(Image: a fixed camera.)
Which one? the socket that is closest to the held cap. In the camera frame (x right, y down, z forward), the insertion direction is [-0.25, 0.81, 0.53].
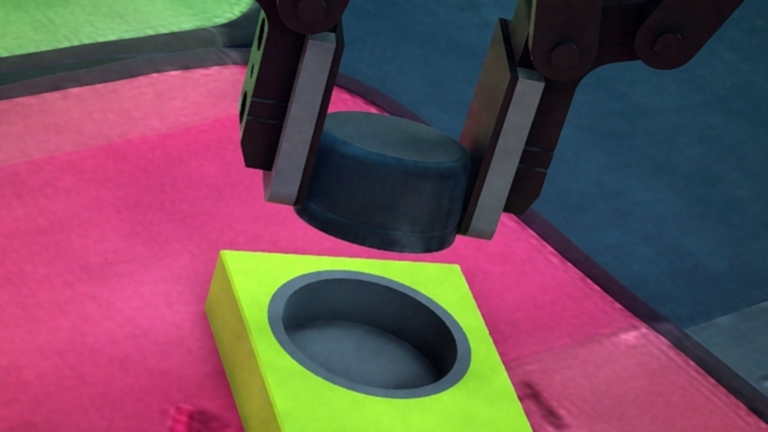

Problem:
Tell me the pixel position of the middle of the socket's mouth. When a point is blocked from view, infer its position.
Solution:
[369, 332]
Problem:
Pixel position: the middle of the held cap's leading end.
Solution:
[372, 223]
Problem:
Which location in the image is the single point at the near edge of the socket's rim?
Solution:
[354, 382]
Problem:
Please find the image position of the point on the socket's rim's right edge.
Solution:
[456, 359]
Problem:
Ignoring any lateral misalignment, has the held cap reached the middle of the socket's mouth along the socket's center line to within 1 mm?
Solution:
No
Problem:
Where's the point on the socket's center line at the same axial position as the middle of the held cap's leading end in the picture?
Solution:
[405, 216]
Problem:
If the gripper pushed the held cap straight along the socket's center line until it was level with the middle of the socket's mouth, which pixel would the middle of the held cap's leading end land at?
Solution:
[337, 340]
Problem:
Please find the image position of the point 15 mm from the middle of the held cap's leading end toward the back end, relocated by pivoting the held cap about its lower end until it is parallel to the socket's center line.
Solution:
[392, 158]
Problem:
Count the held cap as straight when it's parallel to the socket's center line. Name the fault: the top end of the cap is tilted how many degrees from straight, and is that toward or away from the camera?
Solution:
14 degrees away from the camera
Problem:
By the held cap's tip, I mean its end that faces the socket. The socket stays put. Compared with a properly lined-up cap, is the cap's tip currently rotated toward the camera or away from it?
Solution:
The tip is rotated 14° toward the camera.
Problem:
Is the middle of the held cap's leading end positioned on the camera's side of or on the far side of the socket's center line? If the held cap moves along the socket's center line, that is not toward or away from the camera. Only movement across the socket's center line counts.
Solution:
Camera's side
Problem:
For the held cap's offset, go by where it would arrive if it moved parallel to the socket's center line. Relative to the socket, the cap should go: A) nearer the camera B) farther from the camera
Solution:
B
